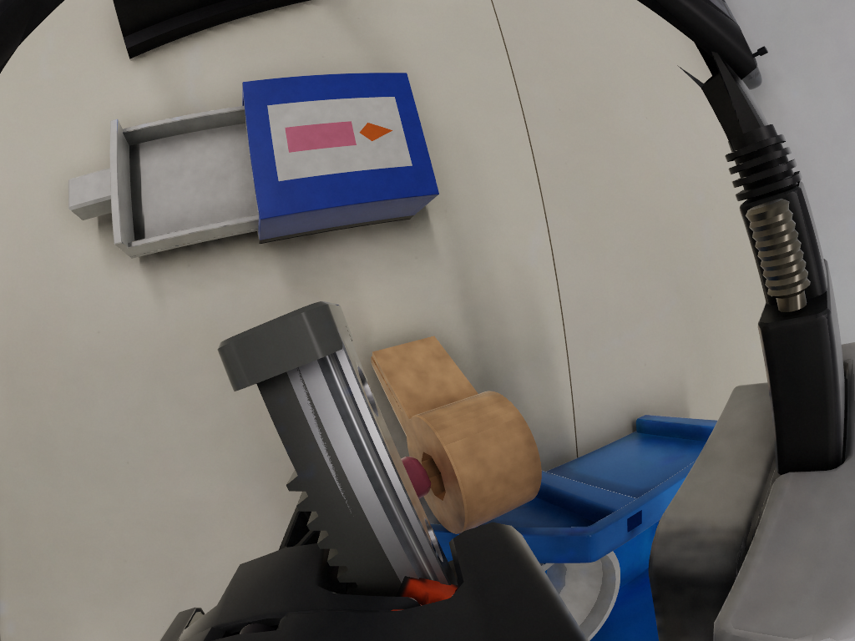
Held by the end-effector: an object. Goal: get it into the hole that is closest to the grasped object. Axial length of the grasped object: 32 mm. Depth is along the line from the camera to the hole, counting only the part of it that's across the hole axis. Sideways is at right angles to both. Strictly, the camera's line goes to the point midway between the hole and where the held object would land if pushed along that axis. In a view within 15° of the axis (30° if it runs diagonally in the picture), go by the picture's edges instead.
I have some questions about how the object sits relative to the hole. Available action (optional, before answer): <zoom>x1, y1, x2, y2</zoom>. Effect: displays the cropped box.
<zoom>380, 400, 500, 520</zoom>
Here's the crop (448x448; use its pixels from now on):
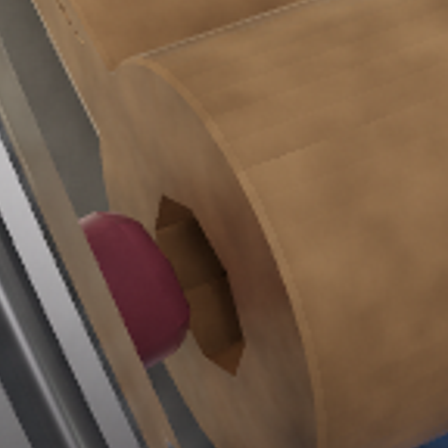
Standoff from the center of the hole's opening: 3 mm
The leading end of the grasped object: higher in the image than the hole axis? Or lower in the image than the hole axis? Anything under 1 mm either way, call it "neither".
Higher
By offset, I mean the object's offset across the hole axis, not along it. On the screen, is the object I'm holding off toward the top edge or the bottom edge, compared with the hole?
top
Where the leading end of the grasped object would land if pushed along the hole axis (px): (182, 261)
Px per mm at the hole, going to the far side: 3.5
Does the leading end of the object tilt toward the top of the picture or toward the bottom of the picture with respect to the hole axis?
Up
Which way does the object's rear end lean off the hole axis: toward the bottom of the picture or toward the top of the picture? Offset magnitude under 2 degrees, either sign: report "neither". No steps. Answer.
Down
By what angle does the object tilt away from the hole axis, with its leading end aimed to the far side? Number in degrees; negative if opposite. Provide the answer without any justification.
0
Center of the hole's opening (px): (197, 285)
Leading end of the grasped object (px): (153, 271)
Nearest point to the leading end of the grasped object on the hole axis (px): (168, 296)
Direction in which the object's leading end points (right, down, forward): [0.83, -0.35, 0.44]
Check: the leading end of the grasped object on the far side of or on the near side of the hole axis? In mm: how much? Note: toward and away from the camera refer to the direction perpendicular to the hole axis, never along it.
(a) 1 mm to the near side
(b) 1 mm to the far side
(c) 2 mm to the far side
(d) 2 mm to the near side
c
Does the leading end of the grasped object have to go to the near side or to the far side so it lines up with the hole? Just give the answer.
Near side
